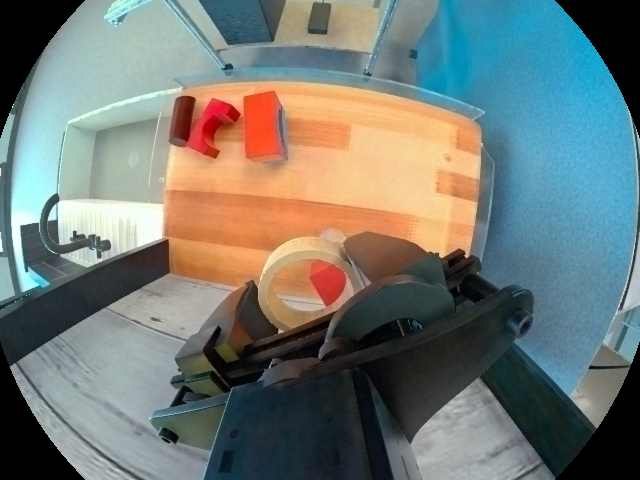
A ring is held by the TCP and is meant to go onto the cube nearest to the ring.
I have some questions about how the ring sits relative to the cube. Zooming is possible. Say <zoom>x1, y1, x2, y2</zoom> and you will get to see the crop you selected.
<zoom>230, 170, 450, 390</zoom>
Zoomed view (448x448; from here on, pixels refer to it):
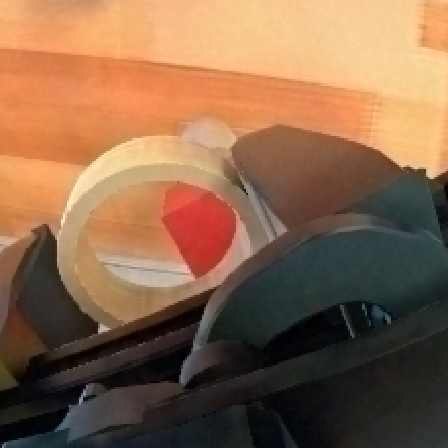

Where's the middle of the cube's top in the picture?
(227, 238)

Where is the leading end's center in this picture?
(161, 224)

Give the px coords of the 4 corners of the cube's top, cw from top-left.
(158, 218), (250, 171), (293, 255), (206, 298)

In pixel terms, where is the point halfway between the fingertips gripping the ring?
(162, 232)

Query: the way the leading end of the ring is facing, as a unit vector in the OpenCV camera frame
[-0.07, -0.32, 0.95]

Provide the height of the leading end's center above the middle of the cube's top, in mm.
31.9

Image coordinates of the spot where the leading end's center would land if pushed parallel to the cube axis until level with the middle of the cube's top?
(167, 187)

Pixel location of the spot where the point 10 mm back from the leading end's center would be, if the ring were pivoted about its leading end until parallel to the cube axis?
(158, 241)

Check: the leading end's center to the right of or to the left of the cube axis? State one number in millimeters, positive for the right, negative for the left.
-16.4

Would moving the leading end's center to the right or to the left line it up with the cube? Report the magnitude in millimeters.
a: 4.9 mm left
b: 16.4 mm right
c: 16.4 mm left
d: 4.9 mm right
b

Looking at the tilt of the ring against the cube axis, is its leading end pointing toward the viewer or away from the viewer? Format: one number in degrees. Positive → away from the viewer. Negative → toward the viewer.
-10

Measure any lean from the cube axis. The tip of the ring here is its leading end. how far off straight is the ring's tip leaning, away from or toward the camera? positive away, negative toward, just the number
-10°

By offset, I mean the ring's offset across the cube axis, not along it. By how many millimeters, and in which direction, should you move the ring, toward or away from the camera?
16.3 mm away from the camera

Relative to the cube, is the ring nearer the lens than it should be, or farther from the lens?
Nearer
